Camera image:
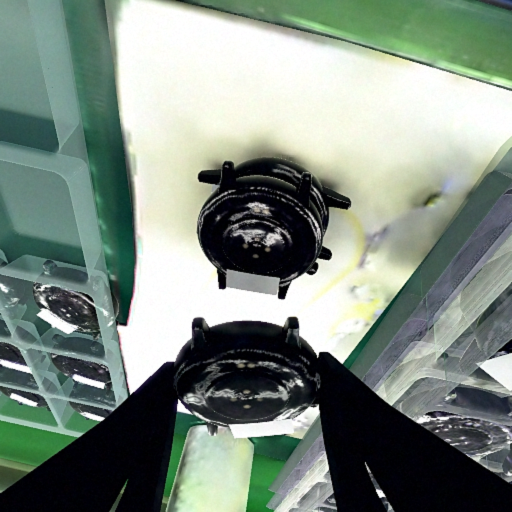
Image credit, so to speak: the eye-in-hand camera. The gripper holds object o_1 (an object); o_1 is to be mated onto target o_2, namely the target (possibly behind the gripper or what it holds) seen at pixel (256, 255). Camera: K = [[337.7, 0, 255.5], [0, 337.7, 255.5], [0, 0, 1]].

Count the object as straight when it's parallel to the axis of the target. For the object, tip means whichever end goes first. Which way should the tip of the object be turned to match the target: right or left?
Right
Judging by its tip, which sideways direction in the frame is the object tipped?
Left
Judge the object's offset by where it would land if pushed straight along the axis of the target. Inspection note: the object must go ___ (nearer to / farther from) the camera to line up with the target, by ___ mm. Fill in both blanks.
Nearer to, 19.3 mm
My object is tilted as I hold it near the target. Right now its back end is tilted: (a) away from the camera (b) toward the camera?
b
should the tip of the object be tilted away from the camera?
no
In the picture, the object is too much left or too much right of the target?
Too much right
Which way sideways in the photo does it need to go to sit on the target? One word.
left
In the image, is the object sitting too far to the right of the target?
Yes
